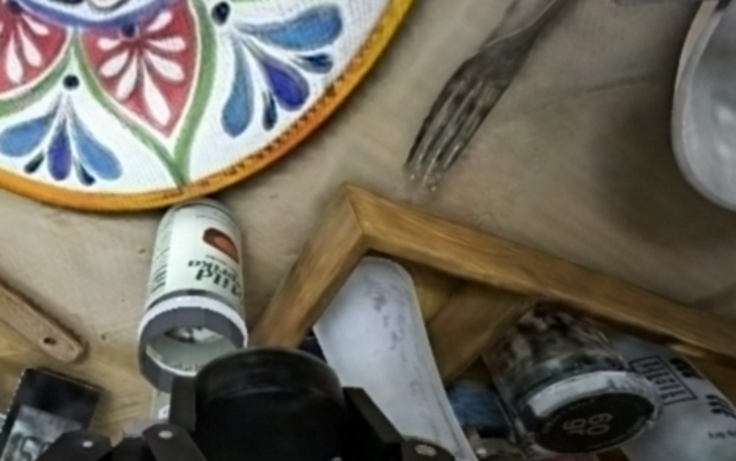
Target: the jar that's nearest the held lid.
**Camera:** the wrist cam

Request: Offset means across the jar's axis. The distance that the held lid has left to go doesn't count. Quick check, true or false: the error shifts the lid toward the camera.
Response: True

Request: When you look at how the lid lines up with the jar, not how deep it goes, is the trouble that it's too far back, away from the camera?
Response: No

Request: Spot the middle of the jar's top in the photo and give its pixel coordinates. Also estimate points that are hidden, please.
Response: (191, 364)

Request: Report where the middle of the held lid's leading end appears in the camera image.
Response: (263, 398)

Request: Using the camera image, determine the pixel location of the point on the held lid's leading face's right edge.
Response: (341, 398)

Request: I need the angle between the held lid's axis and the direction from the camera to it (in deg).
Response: 51

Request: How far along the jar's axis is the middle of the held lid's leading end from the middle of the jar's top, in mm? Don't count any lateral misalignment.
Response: 33.4 mm

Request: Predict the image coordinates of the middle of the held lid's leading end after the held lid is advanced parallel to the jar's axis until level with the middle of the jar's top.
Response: (257, 331)

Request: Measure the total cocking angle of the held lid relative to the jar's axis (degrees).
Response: 1
